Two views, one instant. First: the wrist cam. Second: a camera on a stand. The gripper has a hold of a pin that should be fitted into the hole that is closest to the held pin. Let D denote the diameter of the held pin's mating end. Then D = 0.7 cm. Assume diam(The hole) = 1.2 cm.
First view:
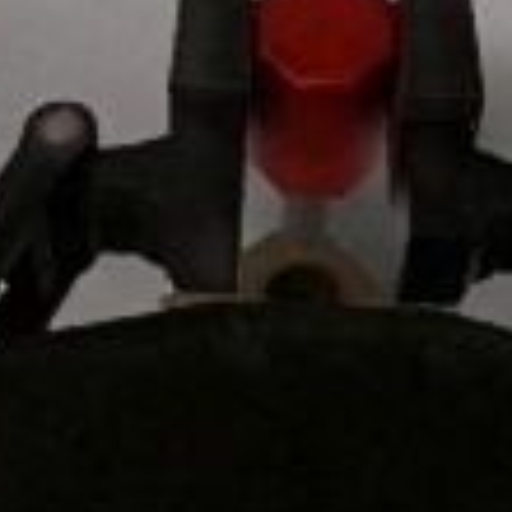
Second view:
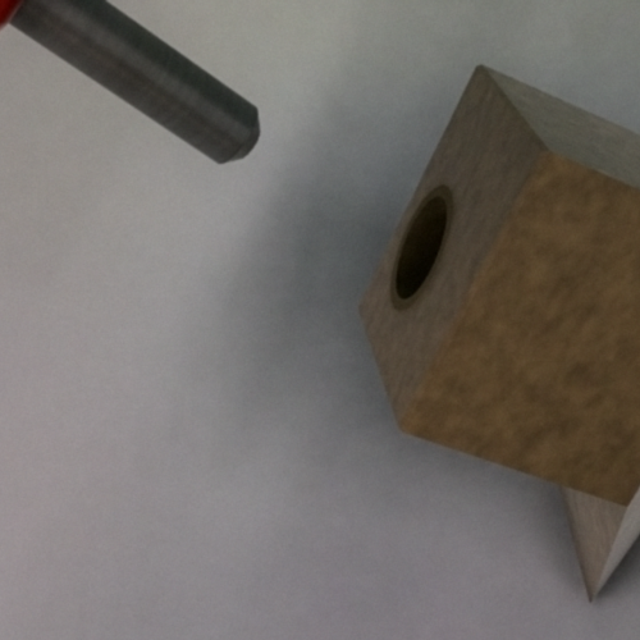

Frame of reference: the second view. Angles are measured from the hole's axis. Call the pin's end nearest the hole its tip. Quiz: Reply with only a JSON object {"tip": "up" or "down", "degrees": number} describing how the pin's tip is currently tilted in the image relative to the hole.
{"tip": "down", "degrees": 12}
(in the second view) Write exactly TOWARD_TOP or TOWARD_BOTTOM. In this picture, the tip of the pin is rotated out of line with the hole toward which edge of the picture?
TOWARD_BOTTOM
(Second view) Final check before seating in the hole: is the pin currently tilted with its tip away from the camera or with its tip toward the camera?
It is tilted with its tip 9° away from the camera.
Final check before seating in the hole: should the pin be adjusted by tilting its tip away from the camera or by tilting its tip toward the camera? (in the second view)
It should be adjusted by tilting its tip 9° toward the camera.
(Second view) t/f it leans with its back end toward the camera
true
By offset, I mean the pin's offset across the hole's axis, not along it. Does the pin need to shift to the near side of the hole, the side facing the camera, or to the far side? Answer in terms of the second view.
far
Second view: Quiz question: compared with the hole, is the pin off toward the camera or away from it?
Toward it
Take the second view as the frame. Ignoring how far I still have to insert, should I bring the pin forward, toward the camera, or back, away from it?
I should bring it back.
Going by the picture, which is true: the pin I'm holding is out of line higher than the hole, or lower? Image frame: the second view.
higher
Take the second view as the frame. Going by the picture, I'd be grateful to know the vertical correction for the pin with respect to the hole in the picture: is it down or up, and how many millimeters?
Down, 4 mm
